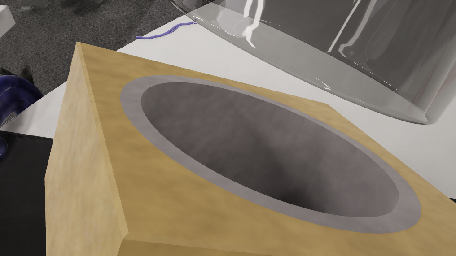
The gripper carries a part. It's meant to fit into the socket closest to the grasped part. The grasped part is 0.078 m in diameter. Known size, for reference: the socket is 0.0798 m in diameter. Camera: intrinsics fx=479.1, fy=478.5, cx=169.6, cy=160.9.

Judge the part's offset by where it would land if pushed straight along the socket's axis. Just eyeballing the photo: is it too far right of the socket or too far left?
It's too far left.

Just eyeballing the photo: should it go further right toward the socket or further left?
It should go further right.

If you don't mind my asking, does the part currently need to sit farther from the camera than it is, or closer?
farther

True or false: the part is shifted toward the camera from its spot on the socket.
True

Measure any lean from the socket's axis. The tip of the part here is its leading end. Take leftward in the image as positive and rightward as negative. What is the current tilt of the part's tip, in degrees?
5°

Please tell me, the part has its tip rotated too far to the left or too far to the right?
Too far to the left.

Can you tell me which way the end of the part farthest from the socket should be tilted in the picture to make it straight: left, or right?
Left
